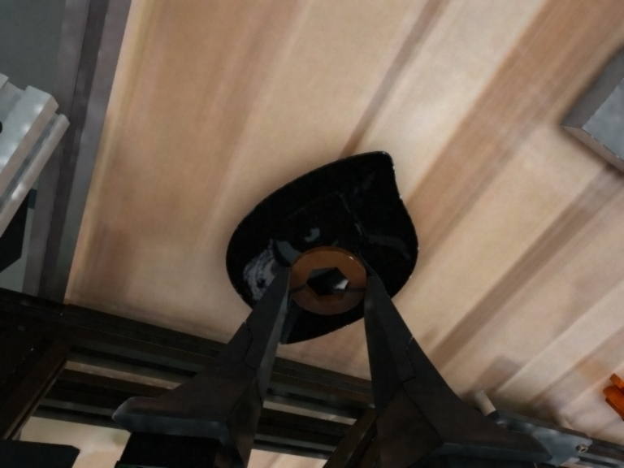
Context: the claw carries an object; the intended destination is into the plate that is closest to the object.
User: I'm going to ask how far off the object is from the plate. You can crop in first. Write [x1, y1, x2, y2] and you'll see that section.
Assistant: [130, 120, 470, 460]
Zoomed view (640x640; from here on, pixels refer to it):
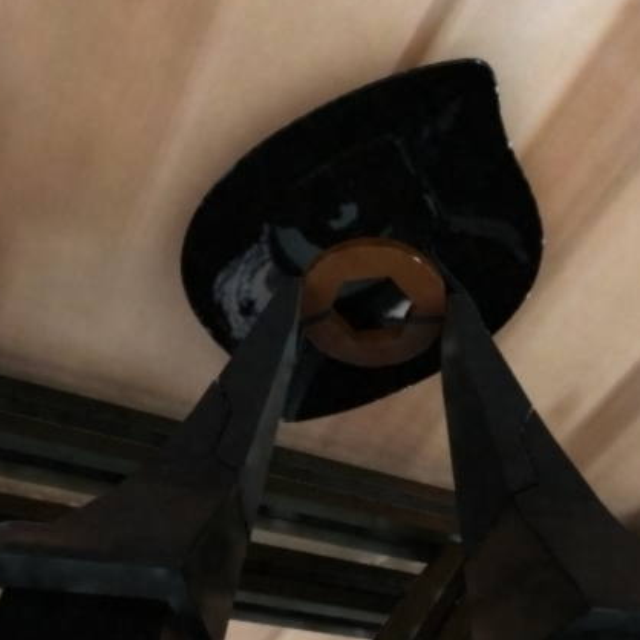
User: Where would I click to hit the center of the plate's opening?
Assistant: (367, 269)
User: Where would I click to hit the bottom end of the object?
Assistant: (371, 299)
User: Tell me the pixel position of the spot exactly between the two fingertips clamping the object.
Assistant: (371, 298)
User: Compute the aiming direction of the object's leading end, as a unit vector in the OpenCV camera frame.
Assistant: [0.05, -0.47, 0.88]
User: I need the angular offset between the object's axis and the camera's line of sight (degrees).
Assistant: 37
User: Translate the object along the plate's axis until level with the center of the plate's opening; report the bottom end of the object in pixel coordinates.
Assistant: (369, 291)
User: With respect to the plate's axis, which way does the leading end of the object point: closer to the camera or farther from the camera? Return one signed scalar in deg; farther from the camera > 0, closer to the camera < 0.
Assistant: +2
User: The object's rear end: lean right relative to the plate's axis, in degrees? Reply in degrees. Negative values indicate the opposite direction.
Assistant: -9
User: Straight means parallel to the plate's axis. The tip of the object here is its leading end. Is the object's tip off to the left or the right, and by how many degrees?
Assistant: The right, 9°
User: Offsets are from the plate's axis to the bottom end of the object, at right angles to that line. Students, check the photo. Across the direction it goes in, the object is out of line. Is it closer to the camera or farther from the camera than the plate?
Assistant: Farther
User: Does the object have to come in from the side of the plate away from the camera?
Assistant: Yes
